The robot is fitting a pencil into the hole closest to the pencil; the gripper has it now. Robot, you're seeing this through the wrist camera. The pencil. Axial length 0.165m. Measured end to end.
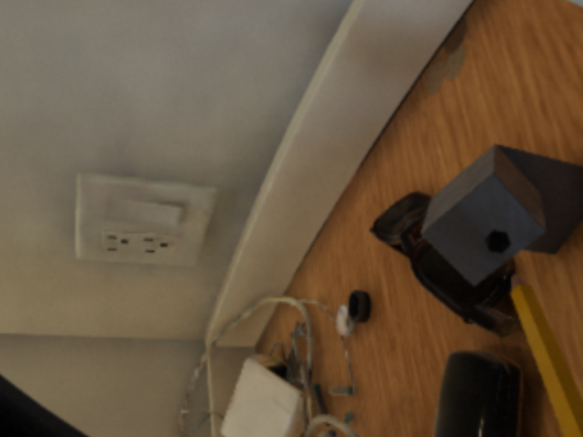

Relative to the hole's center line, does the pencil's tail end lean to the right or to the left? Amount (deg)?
right, 9°
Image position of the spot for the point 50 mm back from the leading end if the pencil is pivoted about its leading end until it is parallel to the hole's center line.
(517, 365)
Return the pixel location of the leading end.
(514, 275)
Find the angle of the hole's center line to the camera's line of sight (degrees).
24°
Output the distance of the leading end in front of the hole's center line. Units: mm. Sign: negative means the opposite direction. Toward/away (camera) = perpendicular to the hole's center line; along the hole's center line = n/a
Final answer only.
-8.4
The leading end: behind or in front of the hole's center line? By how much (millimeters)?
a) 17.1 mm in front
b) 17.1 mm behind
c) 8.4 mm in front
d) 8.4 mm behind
d
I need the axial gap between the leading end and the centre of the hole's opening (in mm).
7.2 mm
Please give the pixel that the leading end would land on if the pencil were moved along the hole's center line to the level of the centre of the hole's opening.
(514, 265)
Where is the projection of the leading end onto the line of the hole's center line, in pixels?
(497, 251)
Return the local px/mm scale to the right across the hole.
3.1
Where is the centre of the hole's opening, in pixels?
(497, 241)
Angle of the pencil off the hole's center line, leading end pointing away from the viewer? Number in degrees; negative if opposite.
+3
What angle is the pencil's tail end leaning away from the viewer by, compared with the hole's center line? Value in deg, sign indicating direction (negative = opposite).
-3
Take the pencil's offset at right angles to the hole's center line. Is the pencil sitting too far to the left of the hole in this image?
No
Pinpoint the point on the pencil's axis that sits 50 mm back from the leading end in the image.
(548, 356)
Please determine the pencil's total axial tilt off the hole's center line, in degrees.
9°
